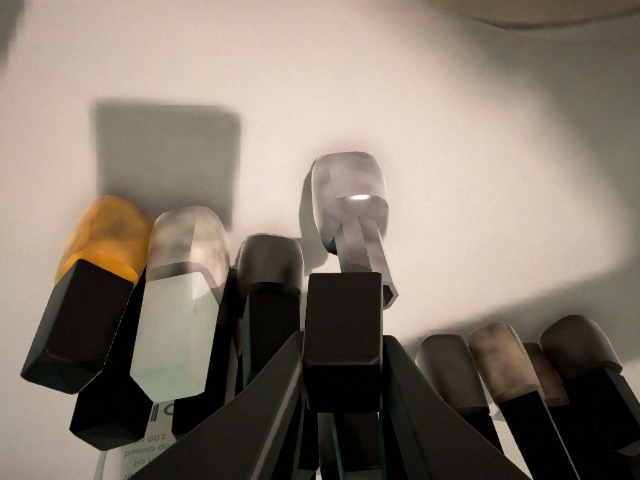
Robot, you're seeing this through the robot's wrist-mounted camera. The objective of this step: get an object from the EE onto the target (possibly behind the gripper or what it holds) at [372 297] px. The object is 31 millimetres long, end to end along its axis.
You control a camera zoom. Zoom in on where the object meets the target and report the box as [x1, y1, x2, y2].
[260, 210, 510, 460]
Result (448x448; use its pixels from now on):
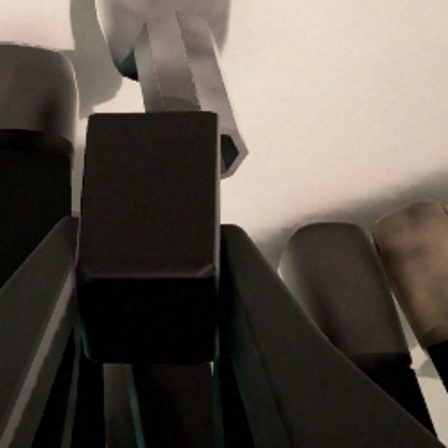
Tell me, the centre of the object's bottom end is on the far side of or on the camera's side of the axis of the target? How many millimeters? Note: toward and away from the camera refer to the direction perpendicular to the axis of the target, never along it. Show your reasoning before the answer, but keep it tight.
Leading end at [155, 166], target at [201, 156]
Gap along the axis ≈ 4.1 mm
Pushed straight on, it lands at [151, 146]
Its miss has a component of 19.9 px towards the camera
Scale that way ≈ 4.24 px/mm
Offset = 19.9 / 4.24 = 4.7 mm
Final answer: Camera's side, 4.7 mm
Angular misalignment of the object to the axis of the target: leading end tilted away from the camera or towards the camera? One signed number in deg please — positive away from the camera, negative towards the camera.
14
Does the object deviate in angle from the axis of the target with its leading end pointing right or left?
Right
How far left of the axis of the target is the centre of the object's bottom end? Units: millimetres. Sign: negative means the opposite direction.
7.3
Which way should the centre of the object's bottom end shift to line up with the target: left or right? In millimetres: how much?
Right, 7.3 mm
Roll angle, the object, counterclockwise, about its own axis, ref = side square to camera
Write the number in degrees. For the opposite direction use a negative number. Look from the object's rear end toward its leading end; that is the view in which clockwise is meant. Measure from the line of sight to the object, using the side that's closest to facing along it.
5
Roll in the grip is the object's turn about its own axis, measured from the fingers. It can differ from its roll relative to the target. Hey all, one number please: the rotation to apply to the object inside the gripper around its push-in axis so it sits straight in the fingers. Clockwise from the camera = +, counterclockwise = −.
5°
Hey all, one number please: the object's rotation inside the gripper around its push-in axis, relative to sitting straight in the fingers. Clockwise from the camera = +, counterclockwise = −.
-5°
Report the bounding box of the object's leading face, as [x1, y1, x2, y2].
[86, 110, 220, 217]
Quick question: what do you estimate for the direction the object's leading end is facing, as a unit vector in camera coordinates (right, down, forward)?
[0.08, -0.47, 0.88]
